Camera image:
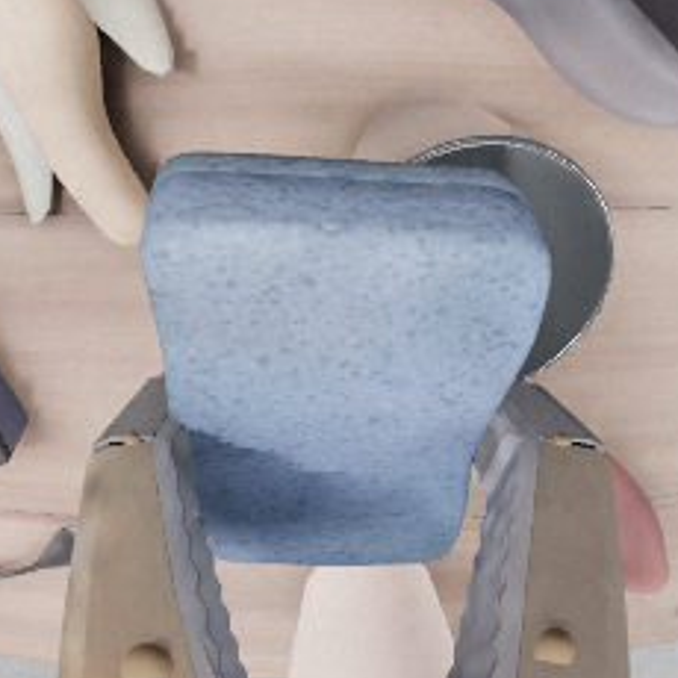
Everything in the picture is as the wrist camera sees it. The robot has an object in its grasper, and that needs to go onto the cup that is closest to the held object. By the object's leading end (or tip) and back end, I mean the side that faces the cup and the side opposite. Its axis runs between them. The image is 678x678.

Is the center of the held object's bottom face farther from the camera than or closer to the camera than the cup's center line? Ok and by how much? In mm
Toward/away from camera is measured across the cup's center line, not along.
farther, 5 mm
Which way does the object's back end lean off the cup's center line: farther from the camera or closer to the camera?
farther
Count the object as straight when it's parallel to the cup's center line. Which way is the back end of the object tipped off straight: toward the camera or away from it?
The back end is tipped away from the camera.
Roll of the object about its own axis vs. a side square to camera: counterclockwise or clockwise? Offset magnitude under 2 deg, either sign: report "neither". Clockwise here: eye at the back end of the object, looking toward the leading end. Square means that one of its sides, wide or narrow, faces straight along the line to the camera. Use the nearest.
clockwise
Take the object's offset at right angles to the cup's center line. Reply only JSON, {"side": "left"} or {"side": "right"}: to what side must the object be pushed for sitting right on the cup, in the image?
{"side": "right"}
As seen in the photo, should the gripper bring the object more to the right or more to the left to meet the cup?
It should bring it more to the right.
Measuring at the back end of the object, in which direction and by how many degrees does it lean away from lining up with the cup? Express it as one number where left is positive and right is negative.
+4°
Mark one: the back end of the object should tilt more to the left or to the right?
right
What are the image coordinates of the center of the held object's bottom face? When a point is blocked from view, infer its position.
(334, 377)
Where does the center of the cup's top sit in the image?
(483, 278)
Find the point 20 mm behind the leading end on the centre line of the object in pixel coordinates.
(337, 457)
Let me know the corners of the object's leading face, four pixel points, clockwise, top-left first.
(142, 149), (540, 151), (442, 502), (211, 504)
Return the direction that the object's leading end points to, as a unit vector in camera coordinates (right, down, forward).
[0.01, -0.65, 0.76]
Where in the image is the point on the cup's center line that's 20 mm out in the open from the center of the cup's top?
(505, 324)
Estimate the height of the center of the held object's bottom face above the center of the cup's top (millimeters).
16 mm
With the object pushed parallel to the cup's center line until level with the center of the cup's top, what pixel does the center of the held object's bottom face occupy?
(331, 336)
